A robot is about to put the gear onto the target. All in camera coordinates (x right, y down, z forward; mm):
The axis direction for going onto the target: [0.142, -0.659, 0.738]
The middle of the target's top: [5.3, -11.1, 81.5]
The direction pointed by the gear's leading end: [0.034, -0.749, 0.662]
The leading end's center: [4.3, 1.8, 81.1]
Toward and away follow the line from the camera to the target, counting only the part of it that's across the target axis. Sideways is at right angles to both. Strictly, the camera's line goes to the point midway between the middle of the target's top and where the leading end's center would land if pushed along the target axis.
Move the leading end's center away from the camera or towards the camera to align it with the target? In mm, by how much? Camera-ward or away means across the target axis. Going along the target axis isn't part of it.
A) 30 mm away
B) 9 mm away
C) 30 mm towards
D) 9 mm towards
D
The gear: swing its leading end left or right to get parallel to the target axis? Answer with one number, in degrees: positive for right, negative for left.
6.7
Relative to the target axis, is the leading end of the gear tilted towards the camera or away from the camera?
towards
